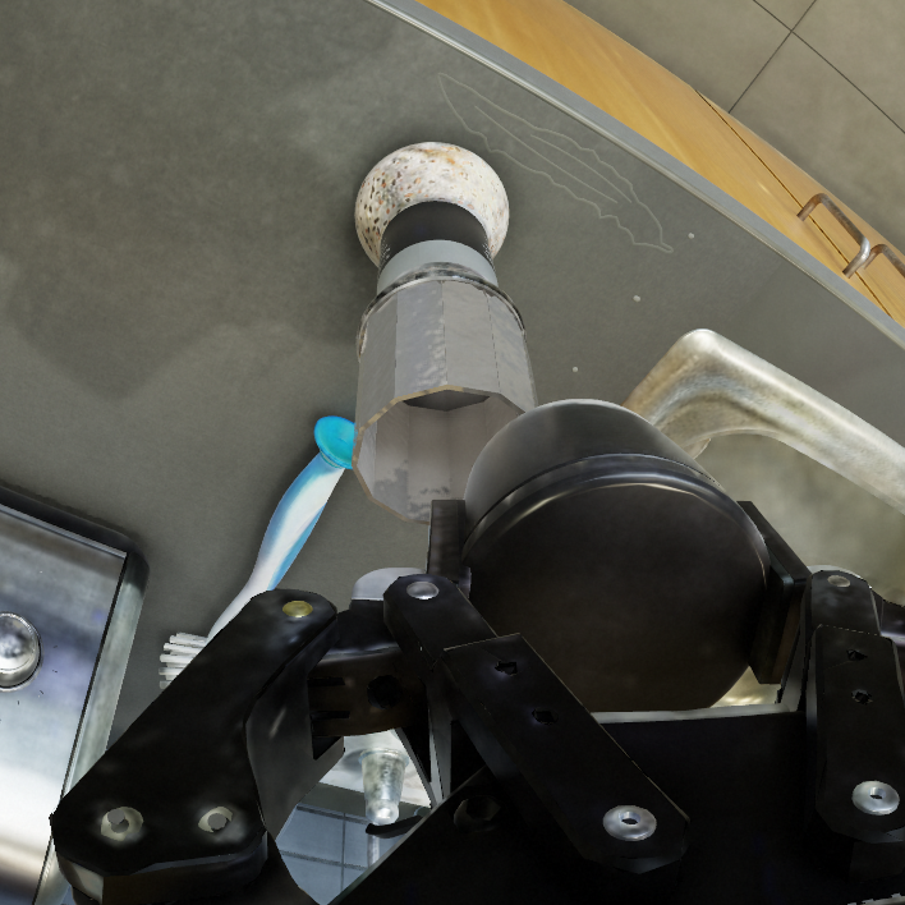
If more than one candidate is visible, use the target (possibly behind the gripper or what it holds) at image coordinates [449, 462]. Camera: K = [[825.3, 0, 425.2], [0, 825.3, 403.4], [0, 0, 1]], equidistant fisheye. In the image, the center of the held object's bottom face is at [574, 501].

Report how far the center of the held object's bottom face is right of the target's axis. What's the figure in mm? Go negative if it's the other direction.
28.4
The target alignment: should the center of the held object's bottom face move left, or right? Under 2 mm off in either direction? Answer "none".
left
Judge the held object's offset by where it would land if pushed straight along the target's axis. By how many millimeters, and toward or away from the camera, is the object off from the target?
3.3 mm toward the camera.
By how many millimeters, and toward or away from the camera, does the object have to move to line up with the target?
3.3 mm away from the camera.
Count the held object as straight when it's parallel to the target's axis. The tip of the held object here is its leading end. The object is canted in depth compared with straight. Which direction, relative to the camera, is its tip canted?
Away from the camera
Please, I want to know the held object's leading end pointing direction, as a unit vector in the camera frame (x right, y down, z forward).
[0.03, -0.32, 0.95]
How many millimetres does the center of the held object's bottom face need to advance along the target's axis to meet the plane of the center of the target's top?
22.2 mm
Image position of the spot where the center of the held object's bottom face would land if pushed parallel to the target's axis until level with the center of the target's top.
[561, 437]
